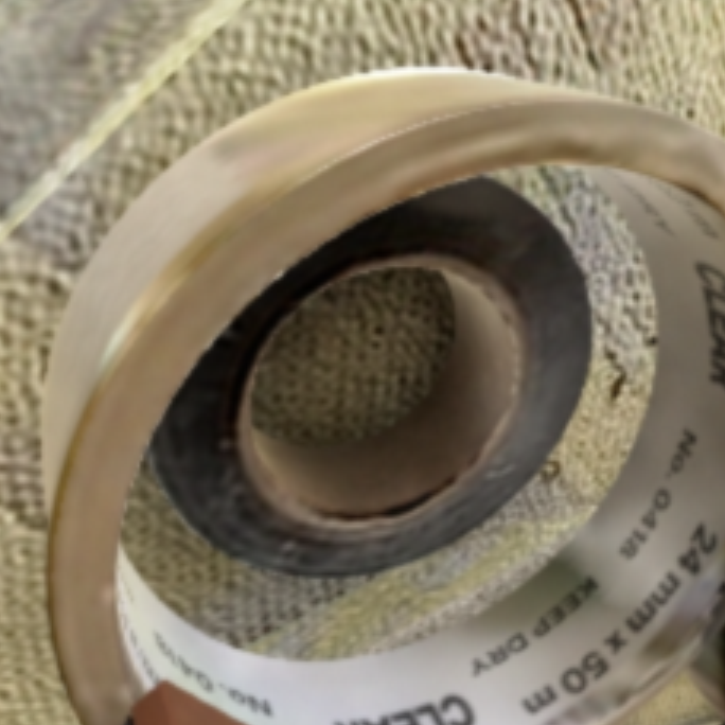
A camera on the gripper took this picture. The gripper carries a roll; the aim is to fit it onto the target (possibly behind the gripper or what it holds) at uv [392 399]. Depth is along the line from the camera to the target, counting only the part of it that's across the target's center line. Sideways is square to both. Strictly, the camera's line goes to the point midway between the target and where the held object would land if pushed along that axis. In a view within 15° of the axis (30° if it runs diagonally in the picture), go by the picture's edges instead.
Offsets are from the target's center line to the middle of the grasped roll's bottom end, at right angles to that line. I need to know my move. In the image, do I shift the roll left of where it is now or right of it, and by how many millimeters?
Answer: Right of it, 0.7 mm

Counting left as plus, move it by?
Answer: -0.7 mm

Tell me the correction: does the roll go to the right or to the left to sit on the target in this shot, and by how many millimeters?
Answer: To the right, 0.7 millimeters

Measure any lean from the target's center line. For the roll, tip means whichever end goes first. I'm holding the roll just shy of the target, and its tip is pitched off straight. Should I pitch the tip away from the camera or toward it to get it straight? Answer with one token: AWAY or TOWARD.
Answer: TOWARD

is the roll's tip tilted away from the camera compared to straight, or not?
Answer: yes
